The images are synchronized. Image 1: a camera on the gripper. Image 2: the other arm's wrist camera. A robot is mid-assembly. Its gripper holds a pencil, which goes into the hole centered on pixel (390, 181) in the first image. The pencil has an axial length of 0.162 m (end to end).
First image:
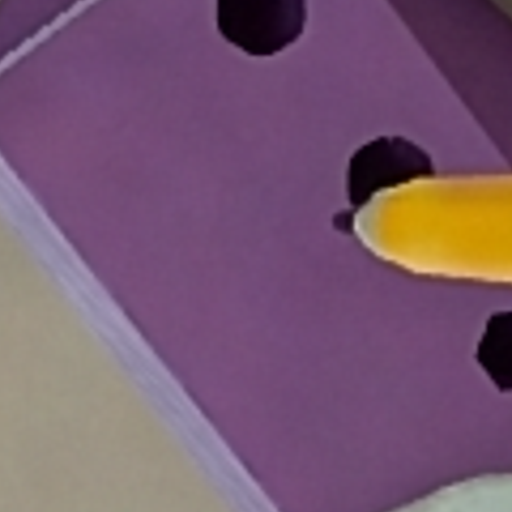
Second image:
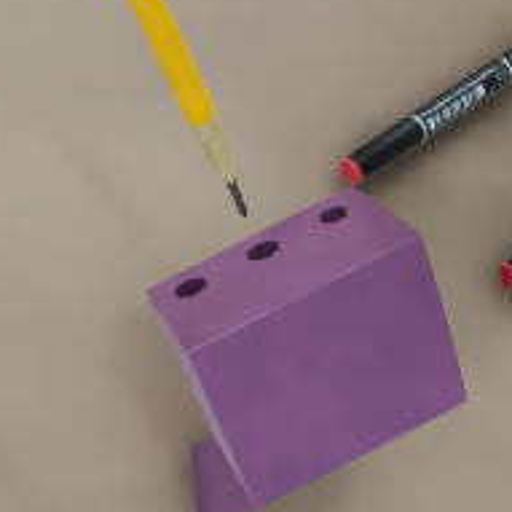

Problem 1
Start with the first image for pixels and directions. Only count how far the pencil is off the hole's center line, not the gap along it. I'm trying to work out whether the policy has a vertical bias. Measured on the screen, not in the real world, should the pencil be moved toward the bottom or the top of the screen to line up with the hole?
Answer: Top
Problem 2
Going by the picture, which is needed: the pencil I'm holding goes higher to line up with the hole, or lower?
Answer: higher
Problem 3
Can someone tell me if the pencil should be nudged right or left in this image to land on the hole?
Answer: It should be nudged right.
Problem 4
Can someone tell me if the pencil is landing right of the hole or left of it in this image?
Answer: It's landing left of it.
